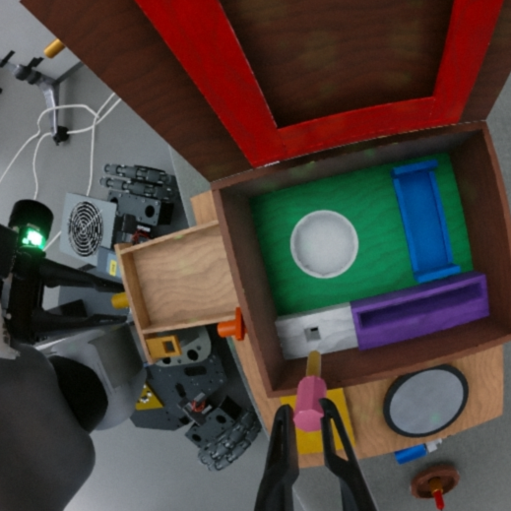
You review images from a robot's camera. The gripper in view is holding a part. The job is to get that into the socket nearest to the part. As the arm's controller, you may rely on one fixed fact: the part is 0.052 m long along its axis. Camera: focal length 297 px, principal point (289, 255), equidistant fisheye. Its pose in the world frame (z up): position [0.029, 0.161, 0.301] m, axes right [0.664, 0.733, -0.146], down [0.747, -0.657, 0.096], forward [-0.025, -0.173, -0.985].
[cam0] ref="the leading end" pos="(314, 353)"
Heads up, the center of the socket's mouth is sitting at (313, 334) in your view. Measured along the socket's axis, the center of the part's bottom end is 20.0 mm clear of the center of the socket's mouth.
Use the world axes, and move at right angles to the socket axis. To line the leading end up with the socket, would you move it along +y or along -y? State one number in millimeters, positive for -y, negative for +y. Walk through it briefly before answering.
Move right ≈ -2.7 mm, along [0.77, 0.64, 0.00]
Move farther from the camera ≈ -2.2 mm, along [0.64, -0.77, 0.00]
y: -2.7 × 0.64 + -2.2 × -0.77 = 0.0 mm
Answer: 0.0

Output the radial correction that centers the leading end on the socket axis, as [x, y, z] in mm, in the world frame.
[-3.4, 0.0, 0.0]

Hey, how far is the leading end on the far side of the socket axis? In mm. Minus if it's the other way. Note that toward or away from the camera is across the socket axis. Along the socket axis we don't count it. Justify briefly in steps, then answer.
Leading end at (314, 353), socket at (313, 334)
Gap along the axis ≈ 20.0 mm
Pushed straight in, it lands at (317, 338)
Its miss has a component of 3.5 px farther from the camera
Scale that way ≈ 1.62 px/mm
Offset = 3.5 / 1.62 = 2.2 mm
Answer: +2.2

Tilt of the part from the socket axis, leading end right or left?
Left

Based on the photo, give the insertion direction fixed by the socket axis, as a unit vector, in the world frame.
[0.00, 0.00, -1.00]

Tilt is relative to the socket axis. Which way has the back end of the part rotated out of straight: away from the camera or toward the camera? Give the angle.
Away from the camera, 5°

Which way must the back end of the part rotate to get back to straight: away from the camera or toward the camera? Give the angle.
Toward the camera, 5°

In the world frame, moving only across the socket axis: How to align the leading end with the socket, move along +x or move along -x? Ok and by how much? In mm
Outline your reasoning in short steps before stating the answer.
Move right ≈ -2.7 mm, along [0.77, 0.64, 0.00]
Move farther from the camera ≈ -2.2 mm, along [0.64, -0.77, 0.00]
x: -2.7 × 0.77 + -2.2 × 0.64 = -3.5 mm
Answer: -x, 3.5 mm
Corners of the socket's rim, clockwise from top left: (304, 329), (318, 326), (321, 339), (307, 342)
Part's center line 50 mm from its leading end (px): (309, 418)
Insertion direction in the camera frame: [0.15, -0.10, 0.98]
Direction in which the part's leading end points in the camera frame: [0.11, -0.19, 0.98]
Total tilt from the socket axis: 6°
